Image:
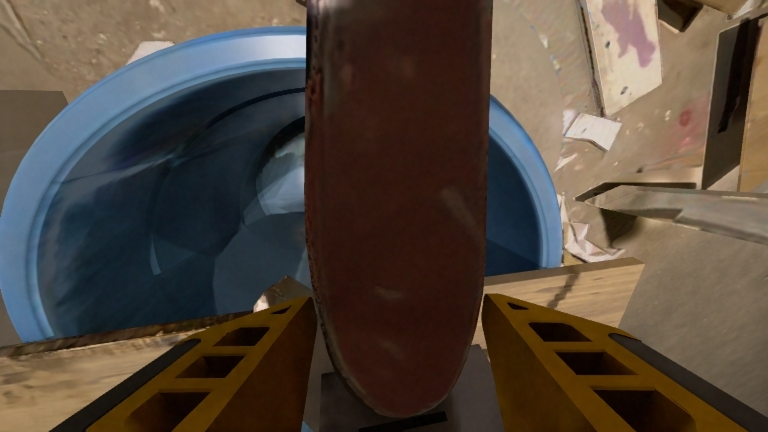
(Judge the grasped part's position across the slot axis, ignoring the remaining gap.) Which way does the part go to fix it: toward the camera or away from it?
Away from the camera, 1.9 mm.

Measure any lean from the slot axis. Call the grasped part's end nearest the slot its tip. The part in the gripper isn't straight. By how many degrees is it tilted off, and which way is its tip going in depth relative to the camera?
4°, tip away from the camera

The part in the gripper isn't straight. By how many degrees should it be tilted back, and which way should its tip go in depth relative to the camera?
4°, tip toward the camera

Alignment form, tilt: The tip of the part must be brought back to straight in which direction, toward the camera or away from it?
The tip must be brought back 4° toward the camera.

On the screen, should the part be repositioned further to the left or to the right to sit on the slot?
It should be repositioned further to the right.

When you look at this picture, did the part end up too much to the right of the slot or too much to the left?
left

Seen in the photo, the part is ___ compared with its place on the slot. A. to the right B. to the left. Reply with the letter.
B

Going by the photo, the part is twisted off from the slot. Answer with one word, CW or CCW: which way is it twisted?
CW
